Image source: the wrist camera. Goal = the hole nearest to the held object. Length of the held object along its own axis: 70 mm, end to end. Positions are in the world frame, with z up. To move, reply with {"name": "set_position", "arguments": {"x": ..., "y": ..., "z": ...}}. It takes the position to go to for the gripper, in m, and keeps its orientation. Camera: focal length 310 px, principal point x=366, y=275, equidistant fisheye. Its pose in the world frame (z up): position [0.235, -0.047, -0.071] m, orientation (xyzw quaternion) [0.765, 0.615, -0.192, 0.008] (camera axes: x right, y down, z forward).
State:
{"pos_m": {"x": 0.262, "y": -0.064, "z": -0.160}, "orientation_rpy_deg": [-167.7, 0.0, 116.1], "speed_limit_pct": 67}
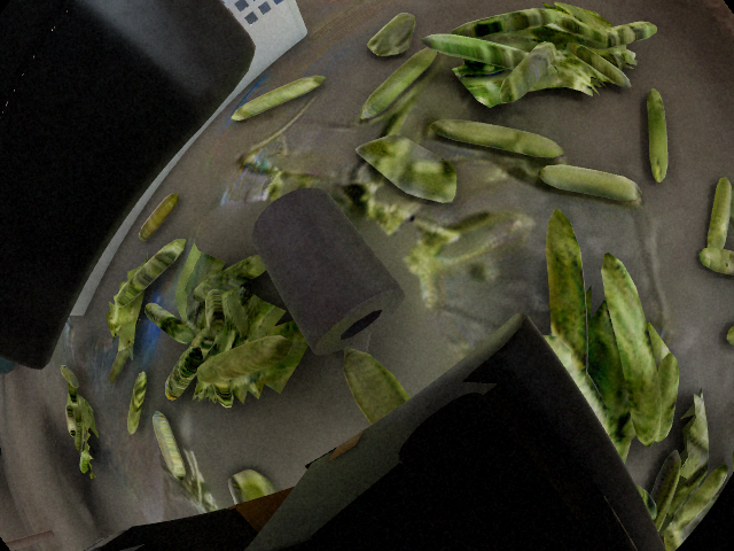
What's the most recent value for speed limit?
67%

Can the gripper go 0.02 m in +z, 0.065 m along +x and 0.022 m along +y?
{"name": "set_position", "arguments": {"x": 0.327, "y": -0.042, "z": -0.140}}
